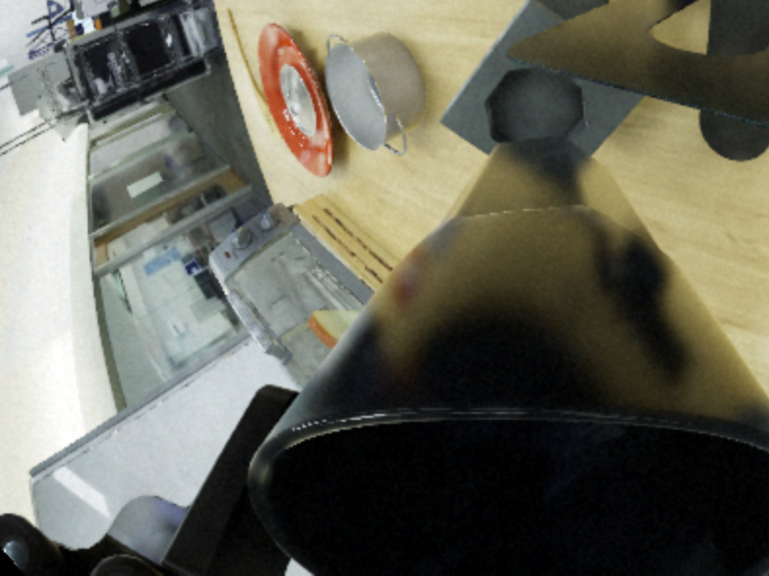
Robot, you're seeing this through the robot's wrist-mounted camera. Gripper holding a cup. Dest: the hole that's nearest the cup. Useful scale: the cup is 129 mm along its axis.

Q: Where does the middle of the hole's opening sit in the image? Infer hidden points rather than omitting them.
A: (536, 114)
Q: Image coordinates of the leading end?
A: (540, 207)
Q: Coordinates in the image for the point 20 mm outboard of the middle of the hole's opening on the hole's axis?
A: (535, 129)
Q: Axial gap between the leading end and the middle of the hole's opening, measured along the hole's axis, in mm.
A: Unclear from this far: roughly 86 to 114 mm. A closer look would help.
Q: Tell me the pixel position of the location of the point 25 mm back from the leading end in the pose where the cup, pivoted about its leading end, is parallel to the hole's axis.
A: (540, 252)
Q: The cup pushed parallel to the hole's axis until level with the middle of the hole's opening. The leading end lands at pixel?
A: (540, 100)
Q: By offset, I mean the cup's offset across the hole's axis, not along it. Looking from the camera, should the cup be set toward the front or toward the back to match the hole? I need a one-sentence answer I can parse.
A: It should be set toward the back.
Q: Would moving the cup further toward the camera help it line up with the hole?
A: No
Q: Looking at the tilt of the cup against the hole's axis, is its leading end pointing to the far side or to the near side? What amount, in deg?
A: 10.4° to the far side
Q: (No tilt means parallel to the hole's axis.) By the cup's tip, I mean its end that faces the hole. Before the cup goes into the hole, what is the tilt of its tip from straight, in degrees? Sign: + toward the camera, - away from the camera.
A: -10.4°
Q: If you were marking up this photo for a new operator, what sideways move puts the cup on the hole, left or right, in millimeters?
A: Left, 2.4 mm
